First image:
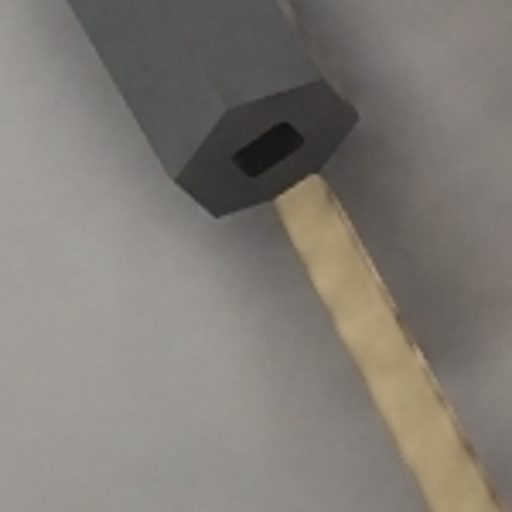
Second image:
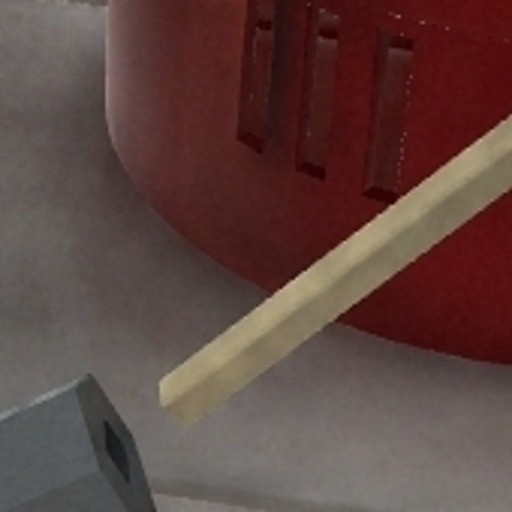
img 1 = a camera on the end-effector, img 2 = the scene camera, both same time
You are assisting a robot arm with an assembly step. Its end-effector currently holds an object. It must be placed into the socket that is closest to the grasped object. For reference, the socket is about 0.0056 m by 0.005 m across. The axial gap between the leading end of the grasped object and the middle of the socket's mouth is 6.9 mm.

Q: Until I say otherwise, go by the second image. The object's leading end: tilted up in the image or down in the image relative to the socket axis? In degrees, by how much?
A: down, 12°
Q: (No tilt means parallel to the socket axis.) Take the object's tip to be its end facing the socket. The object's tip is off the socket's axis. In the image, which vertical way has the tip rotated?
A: Down
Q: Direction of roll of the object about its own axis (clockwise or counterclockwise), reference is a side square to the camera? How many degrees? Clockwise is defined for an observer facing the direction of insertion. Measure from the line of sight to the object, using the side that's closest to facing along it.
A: Unclear from this view: somewhere between 23° counterclockwise and 53° counterclockwise. I'd look again from closer, or from another side.
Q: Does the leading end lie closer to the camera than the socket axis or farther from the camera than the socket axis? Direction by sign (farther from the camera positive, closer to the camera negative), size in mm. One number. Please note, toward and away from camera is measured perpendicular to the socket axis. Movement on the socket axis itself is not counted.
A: -1
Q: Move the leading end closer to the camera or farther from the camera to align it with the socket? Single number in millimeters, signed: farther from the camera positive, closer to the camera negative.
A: 1
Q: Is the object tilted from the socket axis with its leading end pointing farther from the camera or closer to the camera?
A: farther
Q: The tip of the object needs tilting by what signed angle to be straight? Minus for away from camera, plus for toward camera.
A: +9°
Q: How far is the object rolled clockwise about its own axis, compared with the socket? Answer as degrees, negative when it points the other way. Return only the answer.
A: 0
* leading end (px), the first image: (304, 200)
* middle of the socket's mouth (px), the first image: (268, 149)
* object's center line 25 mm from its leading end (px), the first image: (417, 412)
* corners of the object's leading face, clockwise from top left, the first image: (270, 202), (316, 171), (338, 197), (293, 228)
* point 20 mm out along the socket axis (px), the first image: (381, 338)
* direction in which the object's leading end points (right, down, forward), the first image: [-0.40, -0.65, 0.65]
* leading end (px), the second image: (173, 404)
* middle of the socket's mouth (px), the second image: (116, 451)
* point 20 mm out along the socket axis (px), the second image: (310, 366)
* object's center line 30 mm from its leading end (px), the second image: (425, 215)
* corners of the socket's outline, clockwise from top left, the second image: (103, 415), (127, 451), (130, 488), (106, 451)
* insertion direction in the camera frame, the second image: [-0.90, 0.39, 0.17]
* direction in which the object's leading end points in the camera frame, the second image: [-0.76, 0.56, 0.32]
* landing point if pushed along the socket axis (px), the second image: (107, 433)
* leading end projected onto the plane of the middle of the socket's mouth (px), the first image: (266, 136)
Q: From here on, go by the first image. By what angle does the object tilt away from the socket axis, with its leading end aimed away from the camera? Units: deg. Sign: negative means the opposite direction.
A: 15
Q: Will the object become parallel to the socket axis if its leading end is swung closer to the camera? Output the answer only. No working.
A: yes
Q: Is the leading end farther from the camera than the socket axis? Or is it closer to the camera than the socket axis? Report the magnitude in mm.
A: closer, 2 mm
